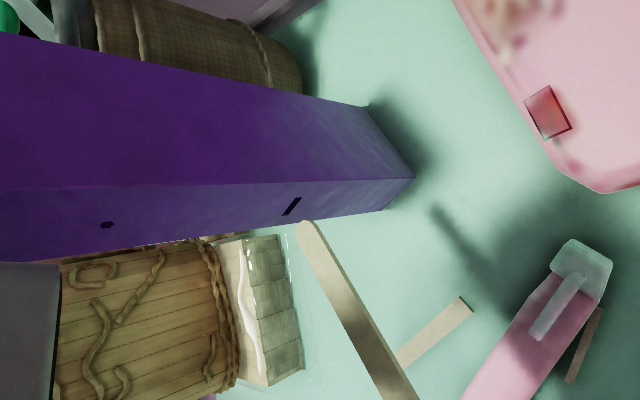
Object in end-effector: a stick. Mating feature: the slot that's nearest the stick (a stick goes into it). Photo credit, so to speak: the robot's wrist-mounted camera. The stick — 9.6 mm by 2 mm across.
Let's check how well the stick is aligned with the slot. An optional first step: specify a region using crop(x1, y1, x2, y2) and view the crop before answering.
crop(210, 160, 400, 350)
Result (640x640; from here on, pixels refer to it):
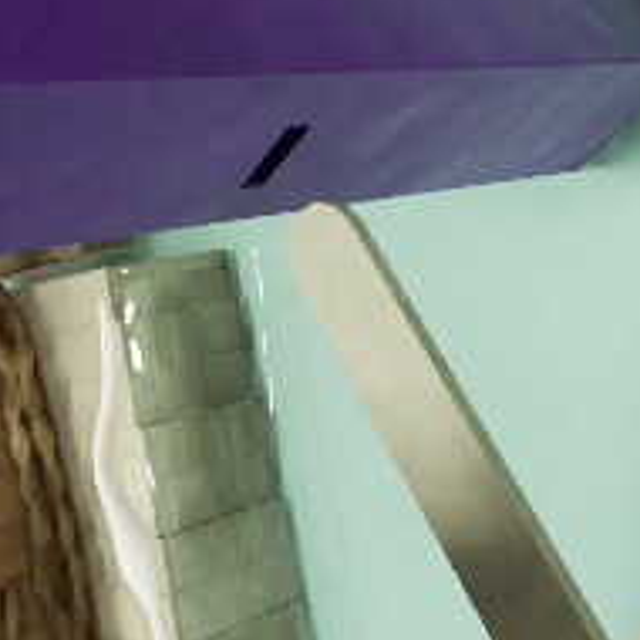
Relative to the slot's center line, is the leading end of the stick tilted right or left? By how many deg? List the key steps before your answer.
Leading end at [306, 210]
30 mm back along its center line: [458, 479]
If it were straight, that would be at [455, 481]
The difference has a component of 3.3 px right
At about 11.13 px/mm, that's 3.3 / 11.13 = 0.3 mm
Its back end leans asin(0.3 / 30) = 1° that way, so its leading end points left
Answer: Left, 1 degree
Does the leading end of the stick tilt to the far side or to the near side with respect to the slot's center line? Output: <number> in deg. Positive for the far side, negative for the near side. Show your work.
If it were straight, the stick would be seen about 68° from end-on
It's seen about 68° from end-on
Its back end leans 68 - 68 = 0°
Answer: 0
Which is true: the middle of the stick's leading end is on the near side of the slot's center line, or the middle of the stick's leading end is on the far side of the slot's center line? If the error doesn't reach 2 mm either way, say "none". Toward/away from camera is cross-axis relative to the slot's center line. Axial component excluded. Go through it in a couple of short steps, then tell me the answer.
Leading end at [306, 210], slot at [275, 157]
Gap along the axis ≈ 9.2 mm
Pushed straight in, it lands at [266, 138]
Its miss has a component of 20.5 px to the near side
Scale that way ≈ 4.09 px/mm
Offset = 20.5 / 4.09 = 5.0 mm
Answer: Near side
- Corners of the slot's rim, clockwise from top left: [288, 126], [311, 125], [262, 185], [239, 188]
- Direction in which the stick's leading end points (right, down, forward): [-0.48, -0.78, 0.40]
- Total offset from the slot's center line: 5.0 mm
